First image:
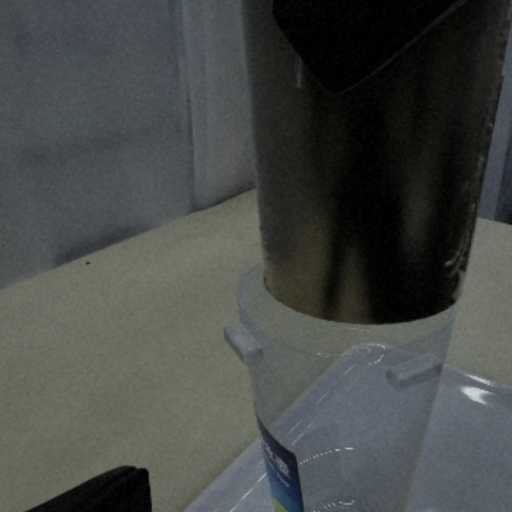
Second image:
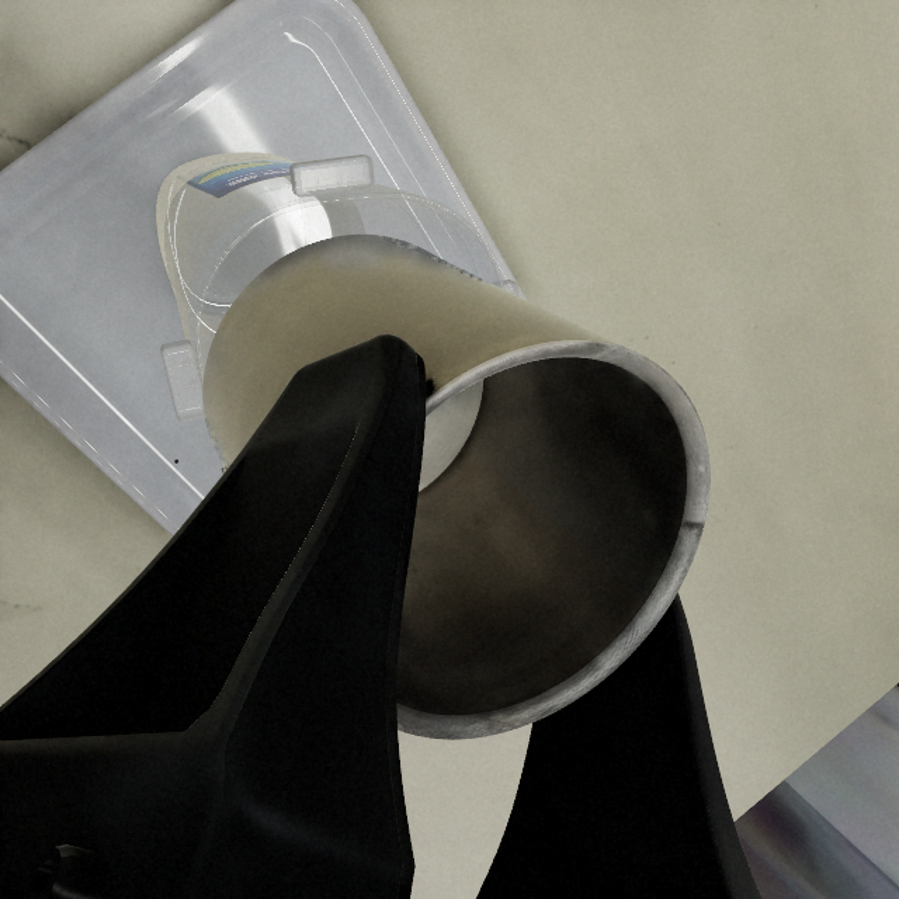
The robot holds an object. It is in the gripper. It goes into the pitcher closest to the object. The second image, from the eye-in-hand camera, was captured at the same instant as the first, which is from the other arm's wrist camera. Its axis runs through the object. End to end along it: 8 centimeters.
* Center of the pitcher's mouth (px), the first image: (345, 290)
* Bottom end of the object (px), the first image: (363, 278)
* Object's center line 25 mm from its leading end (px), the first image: (367, 205)
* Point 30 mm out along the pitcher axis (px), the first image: (348, 208)
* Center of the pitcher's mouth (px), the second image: (366, 357)
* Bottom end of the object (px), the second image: (354, 385)
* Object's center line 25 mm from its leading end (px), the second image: (396, 425)
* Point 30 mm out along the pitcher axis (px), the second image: (410, 399)
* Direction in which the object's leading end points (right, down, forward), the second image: [-0.44, -0.40, 0.80]
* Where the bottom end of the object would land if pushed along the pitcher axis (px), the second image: (346, 376)
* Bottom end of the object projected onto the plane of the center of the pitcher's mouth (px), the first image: (362, 294)
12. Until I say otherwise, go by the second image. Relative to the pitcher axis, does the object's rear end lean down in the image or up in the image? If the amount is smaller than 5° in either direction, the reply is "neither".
neither
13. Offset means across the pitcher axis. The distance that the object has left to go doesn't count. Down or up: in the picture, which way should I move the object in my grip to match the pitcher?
up
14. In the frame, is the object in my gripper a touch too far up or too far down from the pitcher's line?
down
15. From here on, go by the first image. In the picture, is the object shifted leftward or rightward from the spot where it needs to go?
It's shifted rightward.
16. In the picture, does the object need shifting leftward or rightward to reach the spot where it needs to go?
It needs shifting leftward.
